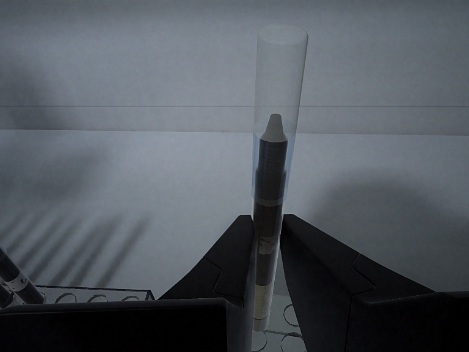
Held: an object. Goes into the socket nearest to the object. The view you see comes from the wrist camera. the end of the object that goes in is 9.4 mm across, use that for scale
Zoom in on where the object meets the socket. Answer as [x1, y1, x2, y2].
[190, 242, 300, 352]
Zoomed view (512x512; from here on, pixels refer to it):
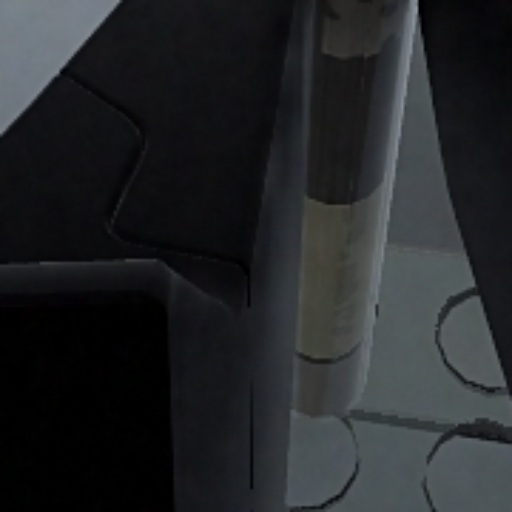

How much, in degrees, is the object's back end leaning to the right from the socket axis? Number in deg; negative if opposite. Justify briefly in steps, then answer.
Leading end at [317, 374]
50 mm back along its center line: [341, 95]
If it were straight, that would be at [280, 75]
The difference has a component of 56.8 px to the right
At about 13.05 px/mm, that's 56.8 / 13.05 = 4.4 mm
Its back end leans asin(4.4 / 50) = 5° that way, so its leading end points to the left
Answer: 5

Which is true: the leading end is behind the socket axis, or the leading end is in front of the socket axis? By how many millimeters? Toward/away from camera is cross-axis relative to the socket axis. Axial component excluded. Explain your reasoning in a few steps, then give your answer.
Leading end at [317, 374], socket at [301, 450]
Gap along the axis ≈ 18.3 mm
Pushed straight in, it lands at [327, 453]
Its miss has a component of 7.1 px toward the viewer
Scale that way ≈ 9.67 px/mm
Offset = 7.1 / 9.67 = 0.7 mm
Answer: in front, 0.7 mm

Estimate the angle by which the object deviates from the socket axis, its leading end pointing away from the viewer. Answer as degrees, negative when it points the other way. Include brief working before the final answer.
Leading end at [317, 374]
50 mm back along its center line: [341, 95]
If it were straight, that would be at [280, 75]
The difference has a component of 25.8 px toward the viewer
At about 11.11 px/mm, that's 25.8 / 11.11 = 2.3 mm
Its back end leans asin(2.3 / 50) = 3° that way, so its leading end points away from the viewer
Answer: 3
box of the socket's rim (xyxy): [247, 395, 357, 507]
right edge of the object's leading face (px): [366, 369]
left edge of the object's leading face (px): [268, 378]
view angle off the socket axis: 23°
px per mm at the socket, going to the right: 9.5
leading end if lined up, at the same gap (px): [290, 370]
